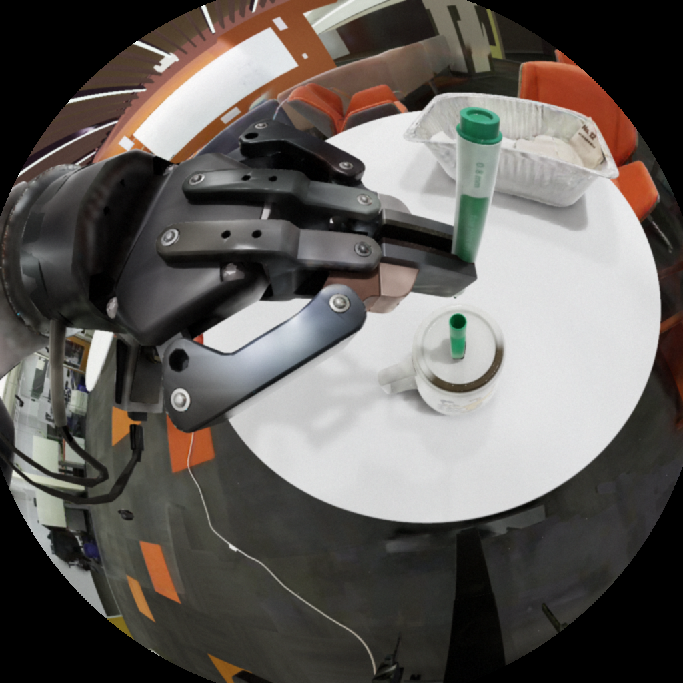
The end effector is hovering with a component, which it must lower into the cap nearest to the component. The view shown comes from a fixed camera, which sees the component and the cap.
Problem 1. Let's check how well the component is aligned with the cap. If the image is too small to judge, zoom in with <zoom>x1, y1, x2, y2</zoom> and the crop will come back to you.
<zoom>420, 270, 520, 370</zoom>
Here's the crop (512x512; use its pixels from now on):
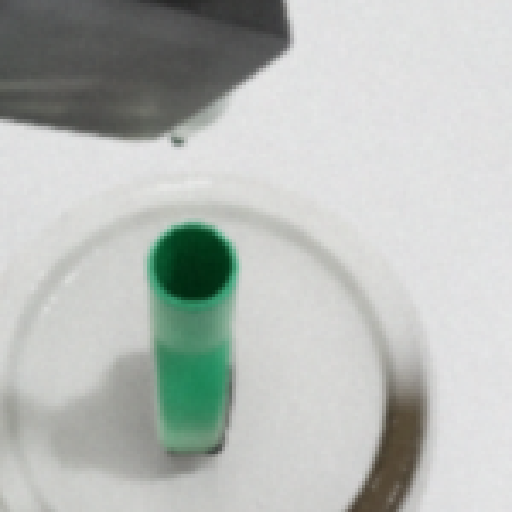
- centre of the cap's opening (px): (192, 263)
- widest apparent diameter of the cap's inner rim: 81 px
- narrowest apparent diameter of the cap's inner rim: 76 px
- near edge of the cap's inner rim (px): (192, 302)
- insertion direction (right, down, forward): [0.41, 0.33, 0.85]
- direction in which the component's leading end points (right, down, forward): [0.32, 0.23, 0.92]
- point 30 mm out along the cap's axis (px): (191, 130)
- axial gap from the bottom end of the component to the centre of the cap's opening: 15.3 mm
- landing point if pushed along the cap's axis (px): (178, 210)
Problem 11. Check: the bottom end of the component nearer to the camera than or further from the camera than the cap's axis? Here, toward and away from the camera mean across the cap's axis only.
further
